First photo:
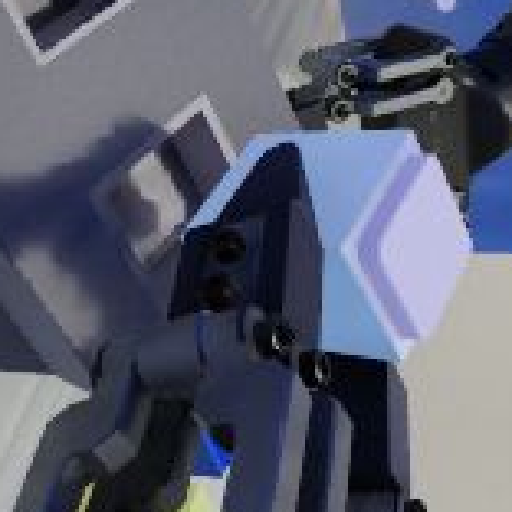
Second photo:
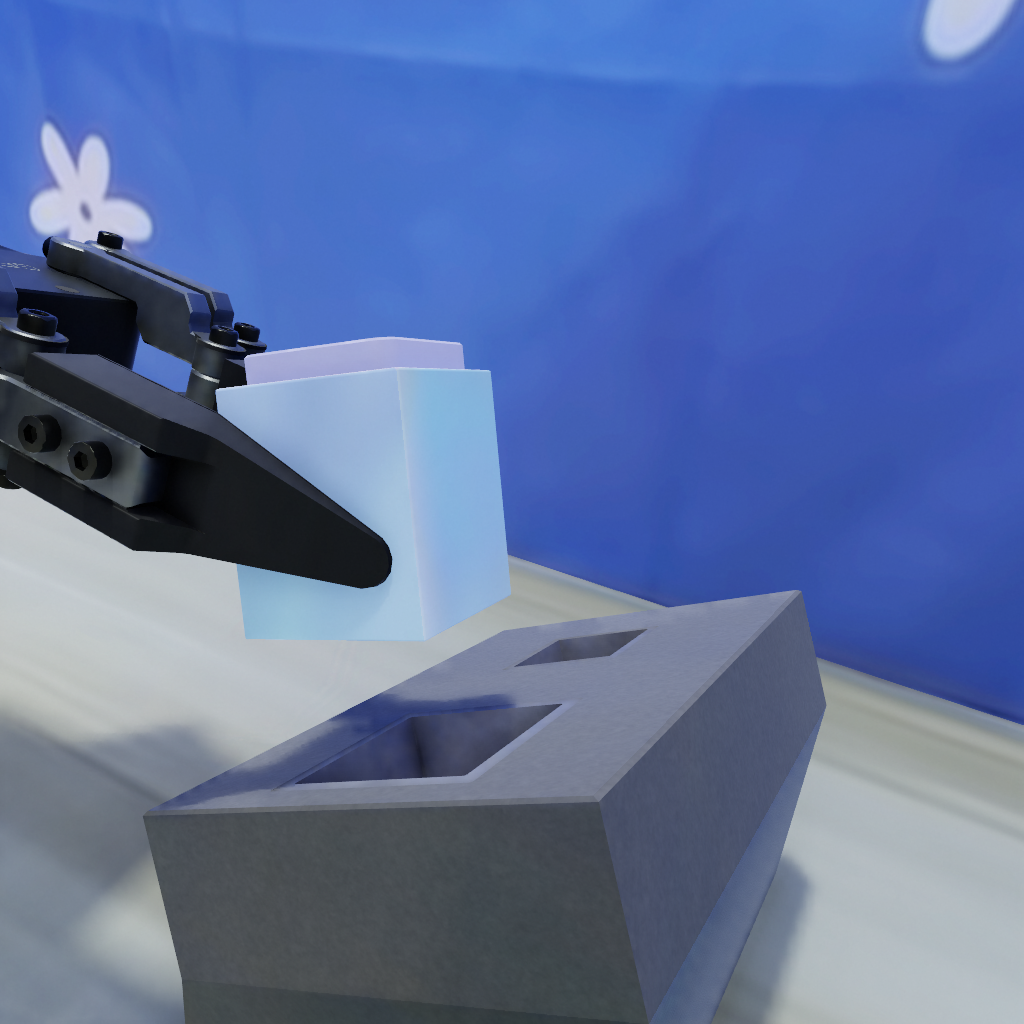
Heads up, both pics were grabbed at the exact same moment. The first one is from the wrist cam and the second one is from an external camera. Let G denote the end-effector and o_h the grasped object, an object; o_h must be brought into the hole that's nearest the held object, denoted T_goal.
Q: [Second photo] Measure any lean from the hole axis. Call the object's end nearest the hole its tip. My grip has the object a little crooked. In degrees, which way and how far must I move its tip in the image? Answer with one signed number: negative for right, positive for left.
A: -7°
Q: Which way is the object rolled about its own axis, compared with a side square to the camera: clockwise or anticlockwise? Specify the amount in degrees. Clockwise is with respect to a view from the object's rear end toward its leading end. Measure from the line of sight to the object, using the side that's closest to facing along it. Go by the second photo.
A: clockwise, 32°
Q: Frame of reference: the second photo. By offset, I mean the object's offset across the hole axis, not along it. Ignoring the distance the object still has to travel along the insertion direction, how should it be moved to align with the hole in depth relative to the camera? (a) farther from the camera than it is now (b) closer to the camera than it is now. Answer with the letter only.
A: a
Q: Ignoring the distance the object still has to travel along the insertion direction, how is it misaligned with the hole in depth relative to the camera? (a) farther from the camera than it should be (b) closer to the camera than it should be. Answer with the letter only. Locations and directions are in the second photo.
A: b
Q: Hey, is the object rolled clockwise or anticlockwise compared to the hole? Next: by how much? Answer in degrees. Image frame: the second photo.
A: anticlockwise, 5°
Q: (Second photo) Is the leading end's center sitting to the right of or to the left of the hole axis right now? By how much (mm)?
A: left, 3 mm
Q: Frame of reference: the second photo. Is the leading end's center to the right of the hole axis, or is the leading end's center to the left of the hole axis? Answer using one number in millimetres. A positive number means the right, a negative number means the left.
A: -3
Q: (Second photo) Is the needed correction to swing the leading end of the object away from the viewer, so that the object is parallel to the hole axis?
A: no
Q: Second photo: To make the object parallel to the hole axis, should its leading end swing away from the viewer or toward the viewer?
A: toward
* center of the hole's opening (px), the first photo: (184, 207)
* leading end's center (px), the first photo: (253, 236)
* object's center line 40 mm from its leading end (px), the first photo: (416, 247)
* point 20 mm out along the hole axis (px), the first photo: (241, 218)
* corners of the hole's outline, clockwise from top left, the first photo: (100, 195), (201, 109), (257, 218), (168, 306)
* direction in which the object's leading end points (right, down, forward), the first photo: [-0.79, -0.07, 0.61]
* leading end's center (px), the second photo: (385, 616)
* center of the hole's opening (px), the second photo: (434, 742)
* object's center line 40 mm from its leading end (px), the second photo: (359, 368)
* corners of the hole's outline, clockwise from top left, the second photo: (293, 784), (410, 717), (563, 703), (465, 775)
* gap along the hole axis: 23 mm
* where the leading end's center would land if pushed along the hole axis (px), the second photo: (416, 750)
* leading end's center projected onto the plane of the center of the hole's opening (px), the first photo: (188, 223)
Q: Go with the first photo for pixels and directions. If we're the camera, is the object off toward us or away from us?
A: away from us
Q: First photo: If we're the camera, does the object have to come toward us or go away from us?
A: toward us
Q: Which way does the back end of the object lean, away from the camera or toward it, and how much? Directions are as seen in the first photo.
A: Away from the camera, 6 degrees.
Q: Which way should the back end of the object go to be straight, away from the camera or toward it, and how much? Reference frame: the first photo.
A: Toward the camera, 6 degrees.
